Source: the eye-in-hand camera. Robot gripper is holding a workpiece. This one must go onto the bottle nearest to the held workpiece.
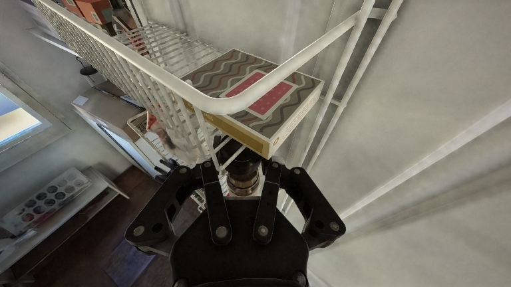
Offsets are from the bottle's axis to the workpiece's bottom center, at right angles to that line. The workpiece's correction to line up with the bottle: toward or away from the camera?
Away
